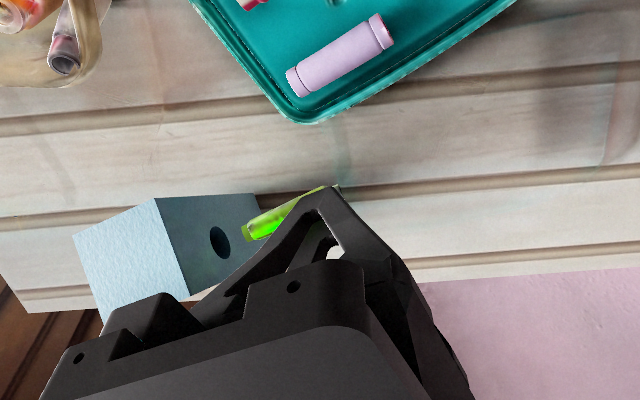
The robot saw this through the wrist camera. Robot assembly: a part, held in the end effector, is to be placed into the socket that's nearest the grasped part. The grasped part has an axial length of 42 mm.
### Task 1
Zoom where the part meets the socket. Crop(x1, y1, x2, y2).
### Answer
crop(170, 190, 310, 330)
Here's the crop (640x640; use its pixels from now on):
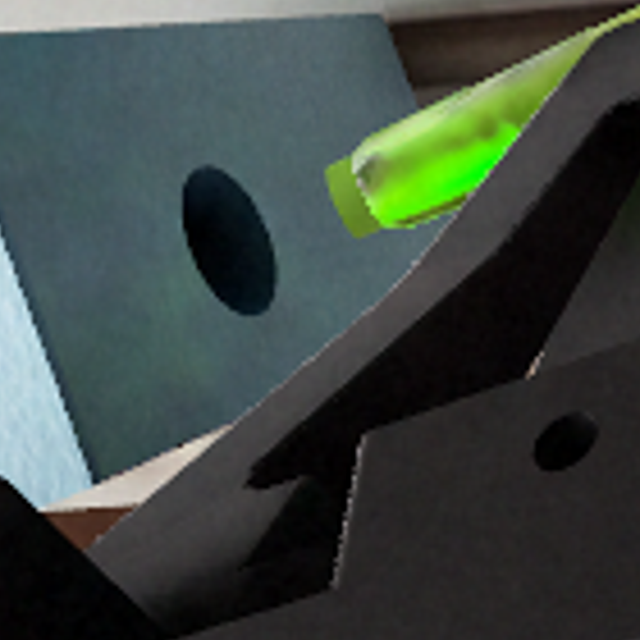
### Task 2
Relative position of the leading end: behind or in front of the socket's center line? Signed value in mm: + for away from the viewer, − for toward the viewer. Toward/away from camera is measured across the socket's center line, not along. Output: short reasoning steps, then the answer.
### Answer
Leading end at (342, 202), socket at (230, 241)
Gap along the axis ≈ 14.8 mm
Pushed straight in, it lands at (201, 260)
Its miss has a component of 33.8 px toward the viewer
Scale that way ≈ 5.34 px/mm
Offset = 33.8 / 5.34 = 6.3 mm
Answer: -6.3
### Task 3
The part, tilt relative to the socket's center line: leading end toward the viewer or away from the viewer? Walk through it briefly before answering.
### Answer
Leading end at (342, 202)
10 mm back along its center line: (446, 158)
If it were straight, that would be at (441, 162)
The difference has a component of 7.1 px away from the viewer
At about 4.29 px/mm, that's 7.1 / 4.29 = 1.7 mm
Its back end leans asin(1.7 / 10) = 10° that way, so its leading end points toward the viewer
Answer: Toward
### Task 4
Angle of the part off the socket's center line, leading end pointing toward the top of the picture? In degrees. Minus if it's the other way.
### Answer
-1
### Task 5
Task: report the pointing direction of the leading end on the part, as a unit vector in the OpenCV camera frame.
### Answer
[-0.92, 0.39, 0.09]
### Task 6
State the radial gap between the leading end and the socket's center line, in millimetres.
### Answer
6.4
